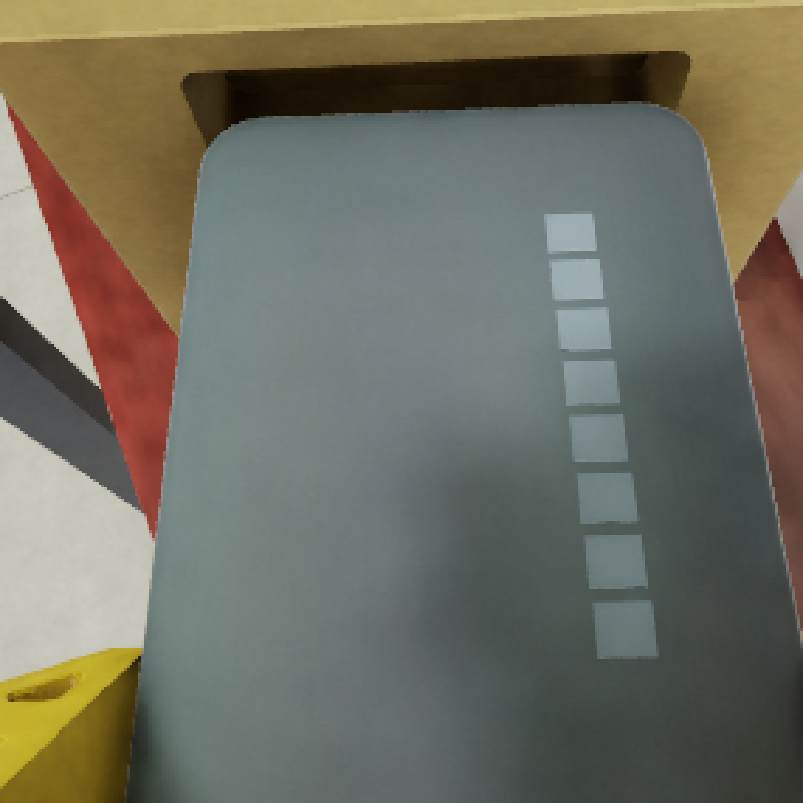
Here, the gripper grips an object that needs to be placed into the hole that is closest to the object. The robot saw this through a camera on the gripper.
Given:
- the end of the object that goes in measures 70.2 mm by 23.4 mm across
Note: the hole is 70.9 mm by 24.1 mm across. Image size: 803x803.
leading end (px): [449, 155]
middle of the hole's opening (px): [436, 122]
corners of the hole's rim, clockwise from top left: [174, 73], [697, 49], [657, 164], [222, 182]
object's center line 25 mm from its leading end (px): [455, 298]
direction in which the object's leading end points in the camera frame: [-0.02, -0.91, 0.40]
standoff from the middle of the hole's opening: 2 mm
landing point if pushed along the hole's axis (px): [449, 143]
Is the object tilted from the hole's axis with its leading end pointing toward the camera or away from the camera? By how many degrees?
0 degrees
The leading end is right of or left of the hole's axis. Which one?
right
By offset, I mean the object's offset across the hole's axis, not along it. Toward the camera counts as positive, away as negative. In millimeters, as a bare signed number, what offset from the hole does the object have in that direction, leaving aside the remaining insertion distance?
-5
